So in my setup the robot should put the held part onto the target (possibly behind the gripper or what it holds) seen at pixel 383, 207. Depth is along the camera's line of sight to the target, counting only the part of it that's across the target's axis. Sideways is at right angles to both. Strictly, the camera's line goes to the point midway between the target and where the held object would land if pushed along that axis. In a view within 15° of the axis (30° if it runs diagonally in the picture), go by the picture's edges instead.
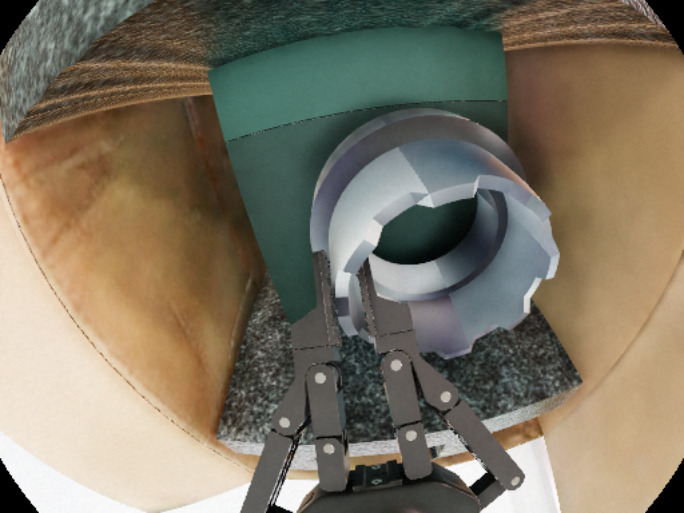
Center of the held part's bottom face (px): (419,214)
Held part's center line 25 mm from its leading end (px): (431,239)
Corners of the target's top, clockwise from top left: (205,67), (501,30), (486,308), (294,336)
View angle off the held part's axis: 34 deg
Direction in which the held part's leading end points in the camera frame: [-0.03, -0.61, 0.79]
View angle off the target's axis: 25 deg
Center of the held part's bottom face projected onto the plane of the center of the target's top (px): (412,203)
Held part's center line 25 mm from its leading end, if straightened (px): (431,236)
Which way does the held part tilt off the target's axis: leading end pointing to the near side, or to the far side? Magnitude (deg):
5 deg to the near side
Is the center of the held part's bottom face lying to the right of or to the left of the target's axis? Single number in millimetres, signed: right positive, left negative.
17
